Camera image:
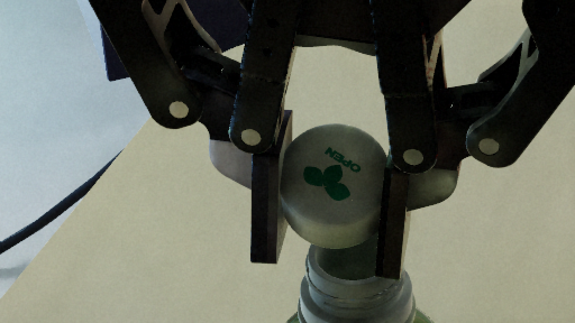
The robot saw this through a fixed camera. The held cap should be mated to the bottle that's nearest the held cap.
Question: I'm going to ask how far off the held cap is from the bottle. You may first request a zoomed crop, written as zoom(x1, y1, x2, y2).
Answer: zoom(220, 53, 490, 323)
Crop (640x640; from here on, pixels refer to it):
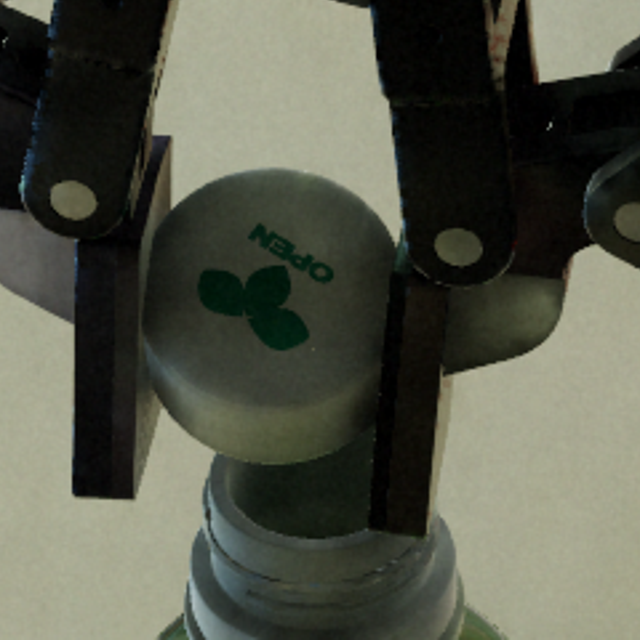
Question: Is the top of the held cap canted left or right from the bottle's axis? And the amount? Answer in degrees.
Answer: 1.2° left
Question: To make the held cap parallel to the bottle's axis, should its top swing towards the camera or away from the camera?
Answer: Away
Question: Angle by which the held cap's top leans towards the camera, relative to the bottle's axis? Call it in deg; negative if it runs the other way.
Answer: +24.9
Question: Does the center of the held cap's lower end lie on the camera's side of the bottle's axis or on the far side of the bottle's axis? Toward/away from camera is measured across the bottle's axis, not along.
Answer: Far side
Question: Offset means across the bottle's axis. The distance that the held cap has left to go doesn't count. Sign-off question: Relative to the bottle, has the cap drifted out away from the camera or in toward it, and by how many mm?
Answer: Out away from the camera, 5 mm
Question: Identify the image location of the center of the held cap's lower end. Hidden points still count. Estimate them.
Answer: [277, 345]
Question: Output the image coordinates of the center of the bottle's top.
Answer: [318, 474]
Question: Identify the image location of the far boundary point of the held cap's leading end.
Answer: [269, 225]
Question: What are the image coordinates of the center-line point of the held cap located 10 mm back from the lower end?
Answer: [273, 310]
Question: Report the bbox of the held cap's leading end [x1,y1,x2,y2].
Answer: [145, 225, 408, 467]
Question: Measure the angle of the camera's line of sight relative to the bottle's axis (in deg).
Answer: 46.5
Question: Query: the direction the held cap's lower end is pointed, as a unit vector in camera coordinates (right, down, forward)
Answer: [0.06, 0.40, 0.91]
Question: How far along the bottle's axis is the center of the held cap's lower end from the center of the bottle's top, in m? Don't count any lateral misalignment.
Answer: 0.016 m
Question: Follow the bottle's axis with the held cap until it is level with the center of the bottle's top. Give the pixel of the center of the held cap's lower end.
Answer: [282, 448]
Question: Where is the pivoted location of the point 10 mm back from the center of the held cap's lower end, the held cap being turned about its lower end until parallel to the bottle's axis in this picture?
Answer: [273, 279]
